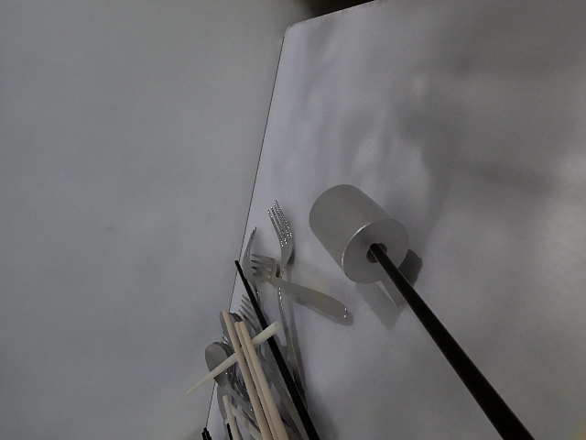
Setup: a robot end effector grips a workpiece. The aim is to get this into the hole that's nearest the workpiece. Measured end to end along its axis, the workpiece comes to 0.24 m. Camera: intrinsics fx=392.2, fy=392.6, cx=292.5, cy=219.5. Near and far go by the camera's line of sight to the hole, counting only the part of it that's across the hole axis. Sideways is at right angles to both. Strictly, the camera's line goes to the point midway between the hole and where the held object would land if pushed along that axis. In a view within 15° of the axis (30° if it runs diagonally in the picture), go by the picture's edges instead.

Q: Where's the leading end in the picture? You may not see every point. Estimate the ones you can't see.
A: x=373, y=246

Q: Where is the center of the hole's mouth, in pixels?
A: x=376, y=253

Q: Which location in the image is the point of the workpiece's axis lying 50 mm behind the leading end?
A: x=428, y=319

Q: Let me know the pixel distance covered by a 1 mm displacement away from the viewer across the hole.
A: 1.5

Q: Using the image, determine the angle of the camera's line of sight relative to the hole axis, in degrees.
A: 46°

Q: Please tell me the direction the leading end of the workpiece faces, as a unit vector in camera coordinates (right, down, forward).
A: [-0.19, -0.43, 0.88]

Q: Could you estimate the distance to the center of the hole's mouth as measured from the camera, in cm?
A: 18.8 cm

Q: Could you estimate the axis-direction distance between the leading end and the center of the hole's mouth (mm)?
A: 2.7 mm

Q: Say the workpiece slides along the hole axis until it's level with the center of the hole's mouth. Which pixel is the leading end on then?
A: x=370, y=243

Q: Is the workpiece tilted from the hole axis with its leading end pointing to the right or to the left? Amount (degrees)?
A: right, 5°

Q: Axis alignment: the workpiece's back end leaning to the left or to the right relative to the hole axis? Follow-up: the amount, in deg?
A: left, 5°

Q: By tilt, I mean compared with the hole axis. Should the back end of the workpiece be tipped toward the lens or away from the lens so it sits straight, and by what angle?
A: Away from the lens, 7°

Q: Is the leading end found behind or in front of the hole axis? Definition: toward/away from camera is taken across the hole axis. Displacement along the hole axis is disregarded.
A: in front

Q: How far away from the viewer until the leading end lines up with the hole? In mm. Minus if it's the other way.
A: 7.1
